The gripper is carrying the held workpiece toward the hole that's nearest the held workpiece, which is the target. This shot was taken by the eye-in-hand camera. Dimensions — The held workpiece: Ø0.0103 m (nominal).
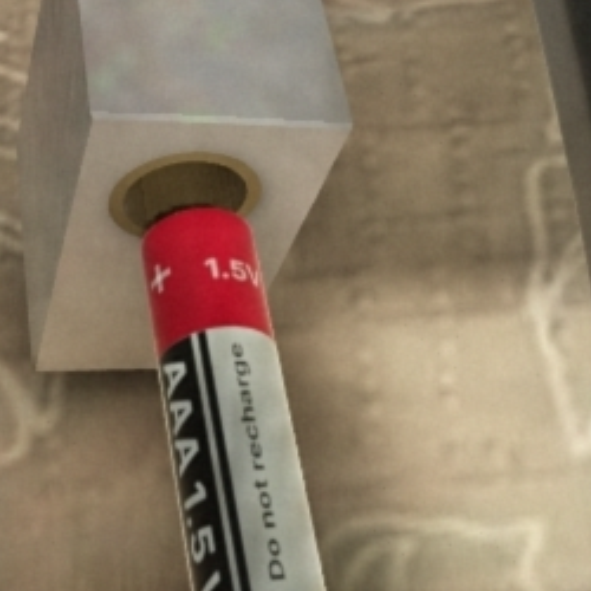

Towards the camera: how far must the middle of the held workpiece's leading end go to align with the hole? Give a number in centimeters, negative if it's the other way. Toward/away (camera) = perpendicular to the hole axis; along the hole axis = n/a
+0.25
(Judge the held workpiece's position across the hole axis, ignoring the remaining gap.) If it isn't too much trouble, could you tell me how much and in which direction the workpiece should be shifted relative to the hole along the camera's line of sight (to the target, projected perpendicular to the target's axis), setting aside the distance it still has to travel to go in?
2.5 mm toward the camera
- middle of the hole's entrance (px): (185, 199)
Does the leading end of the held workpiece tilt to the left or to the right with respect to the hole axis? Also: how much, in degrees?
1° left
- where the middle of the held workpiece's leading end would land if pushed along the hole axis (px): (191, 213)
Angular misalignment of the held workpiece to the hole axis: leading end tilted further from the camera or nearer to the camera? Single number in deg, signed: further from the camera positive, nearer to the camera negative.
+4
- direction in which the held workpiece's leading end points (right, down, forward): [-0.16, -0.90, 0.41]
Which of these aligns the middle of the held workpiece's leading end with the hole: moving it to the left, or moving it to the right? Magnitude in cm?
0.04 cm left
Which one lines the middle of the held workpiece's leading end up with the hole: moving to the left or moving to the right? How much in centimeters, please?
0.04 cm left
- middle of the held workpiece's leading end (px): (194, 229)
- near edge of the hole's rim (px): (179, 162)
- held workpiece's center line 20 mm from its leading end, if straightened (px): (225, 426)
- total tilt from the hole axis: 4°
